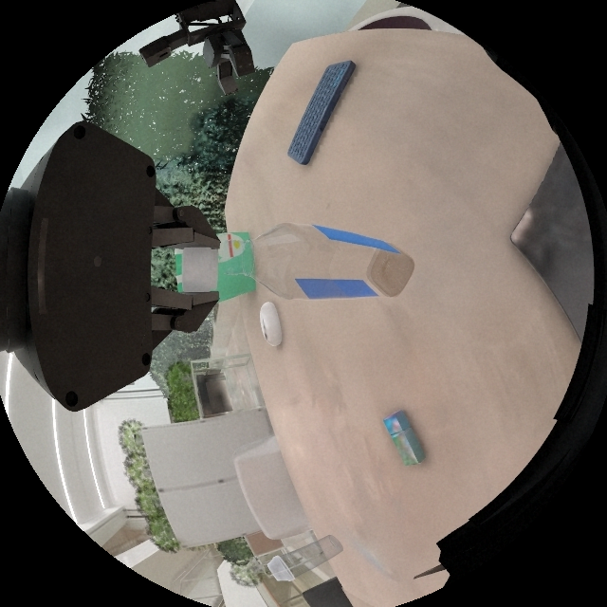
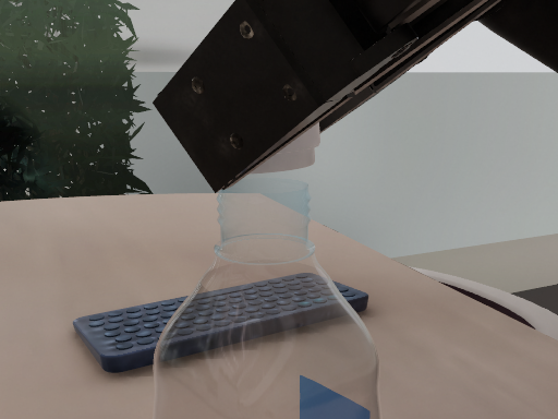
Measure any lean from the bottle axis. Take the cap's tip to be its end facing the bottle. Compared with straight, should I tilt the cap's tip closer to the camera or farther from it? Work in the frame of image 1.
Farther from the camera.

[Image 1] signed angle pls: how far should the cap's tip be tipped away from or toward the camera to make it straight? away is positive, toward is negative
+4°

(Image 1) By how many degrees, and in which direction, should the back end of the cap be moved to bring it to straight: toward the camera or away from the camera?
4°, toward the camera

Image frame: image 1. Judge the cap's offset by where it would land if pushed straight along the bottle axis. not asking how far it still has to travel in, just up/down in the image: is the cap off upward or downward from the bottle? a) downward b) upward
a

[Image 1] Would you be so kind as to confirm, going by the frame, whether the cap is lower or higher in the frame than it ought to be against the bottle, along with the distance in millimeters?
Lower, 9.2 mm

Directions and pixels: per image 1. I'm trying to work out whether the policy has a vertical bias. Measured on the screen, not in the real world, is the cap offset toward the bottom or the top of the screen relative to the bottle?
Bottom

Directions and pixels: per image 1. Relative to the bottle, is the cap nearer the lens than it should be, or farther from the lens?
Nearer
